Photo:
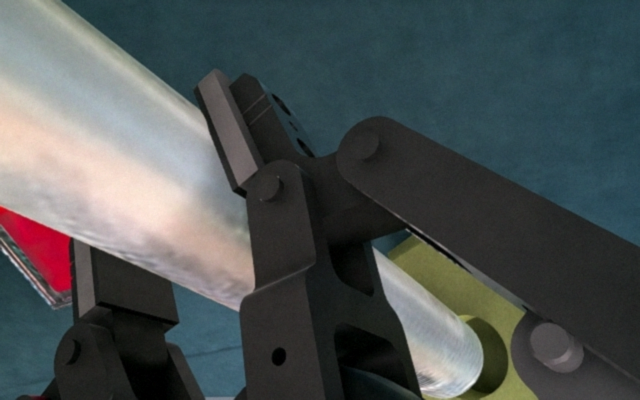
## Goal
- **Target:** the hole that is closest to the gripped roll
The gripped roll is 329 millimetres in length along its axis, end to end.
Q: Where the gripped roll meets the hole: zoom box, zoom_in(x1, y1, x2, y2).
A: zoom_in(350, 210, 540, 400)
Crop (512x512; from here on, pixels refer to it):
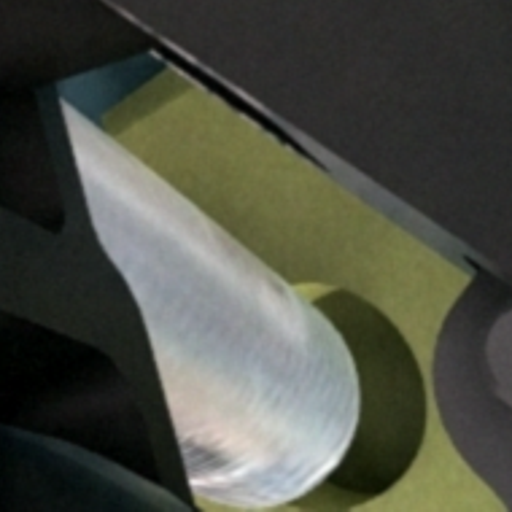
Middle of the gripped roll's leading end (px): [258, 399]
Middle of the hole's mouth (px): [313, 396]
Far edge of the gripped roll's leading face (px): [162, 410]
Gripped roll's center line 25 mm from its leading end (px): [192, 359]
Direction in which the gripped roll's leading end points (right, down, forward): [0.57, 0.45, 0.69]
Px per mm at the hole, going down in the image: 6.2
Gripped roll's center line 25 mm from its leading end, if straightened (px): [192, 407]
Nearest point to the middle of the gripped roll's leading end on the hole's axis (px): [283, 400]
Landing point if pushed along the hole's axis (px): [288, 395]
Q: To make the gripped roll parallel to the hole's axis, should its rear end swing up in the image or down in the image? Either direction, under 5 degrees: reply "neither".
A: Down
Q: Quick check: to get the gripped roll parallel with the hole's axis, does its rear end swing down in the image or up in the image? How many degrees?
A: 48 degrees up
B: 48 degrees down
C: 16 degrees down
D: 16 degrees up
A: C
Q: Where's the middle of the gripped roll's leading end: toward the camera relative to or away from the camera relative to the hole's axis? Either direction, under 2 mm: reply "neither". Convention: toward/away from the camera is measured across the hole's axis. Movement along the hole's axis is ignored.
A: Away
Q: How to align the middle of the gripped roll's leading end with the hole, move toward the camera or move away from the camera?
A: Toward
